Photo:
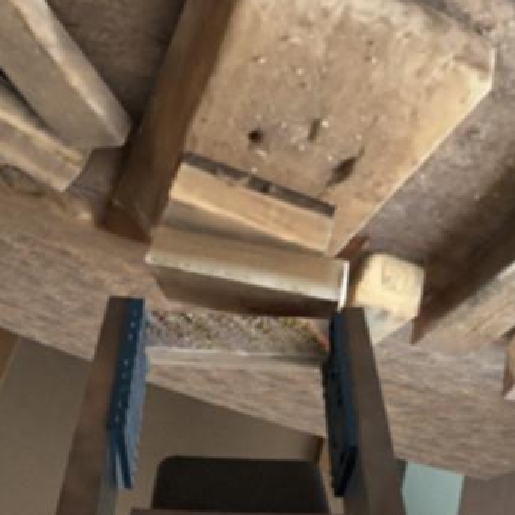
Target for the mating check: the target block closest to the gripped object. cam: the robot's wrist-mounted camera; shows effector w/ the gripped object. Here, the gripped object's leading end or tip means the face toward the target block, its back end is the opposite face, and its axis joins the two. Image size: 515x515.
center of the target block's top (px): (242, 300)
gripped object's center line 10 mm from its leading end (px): (232, 360)
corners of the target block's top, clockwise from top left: (143, 261), (339, 298), (338, 336), (161, 301)
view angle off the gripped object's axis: 78°
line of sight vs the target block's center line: 65°
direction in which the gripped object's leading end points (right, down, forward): [0.04, -0.93, 0.37]
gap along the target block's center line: 7.5 mm
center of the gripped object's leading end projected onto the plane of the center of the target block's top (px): (242, 299)

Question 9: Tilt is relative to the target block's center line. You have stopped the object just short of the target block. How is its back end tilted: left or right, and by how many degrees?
Right, 14°

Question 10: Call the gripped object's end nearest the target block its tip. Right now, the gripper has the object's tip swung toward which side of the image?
Left

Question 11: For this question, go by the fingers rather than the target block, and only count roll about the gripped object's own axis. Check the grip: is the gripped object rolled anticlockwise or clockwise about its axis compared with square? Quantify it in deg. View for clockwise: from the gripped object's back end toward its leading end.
anticlockwise, 1°

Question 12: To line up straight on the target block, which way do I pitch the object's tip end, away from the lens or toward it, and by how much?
Away from the lens, 10°

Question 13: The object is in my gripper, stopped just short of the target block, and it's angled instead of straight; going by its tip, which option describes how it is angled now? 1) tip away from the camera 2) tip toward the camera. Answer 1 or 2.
2

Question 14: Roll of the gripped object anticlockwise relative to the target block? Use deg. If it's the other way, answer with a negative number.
-10

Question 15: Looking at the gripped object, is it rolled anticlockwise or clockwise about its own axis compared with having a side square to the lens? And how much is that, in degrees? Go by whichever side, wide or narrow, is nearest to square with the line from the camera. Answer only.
0°
